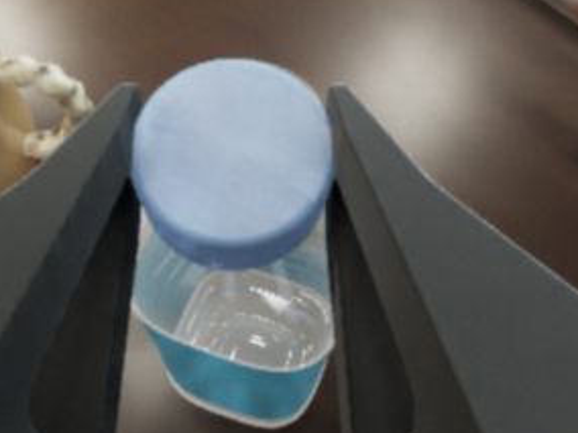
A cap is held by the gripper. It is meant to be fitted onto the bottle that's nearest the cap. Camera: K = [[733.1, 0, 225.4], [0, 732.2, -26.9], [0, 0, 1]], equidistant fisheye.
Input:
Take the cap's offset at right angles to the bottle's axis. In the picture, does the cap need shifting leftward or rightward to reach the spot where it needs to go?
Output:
It needs shifting rightward.
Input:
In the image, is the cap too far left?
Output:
Yes
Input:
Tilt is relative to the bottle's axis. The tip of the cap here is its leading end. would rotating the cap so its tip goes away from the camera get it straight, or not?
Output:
no
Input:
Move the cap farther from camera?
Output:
Yes
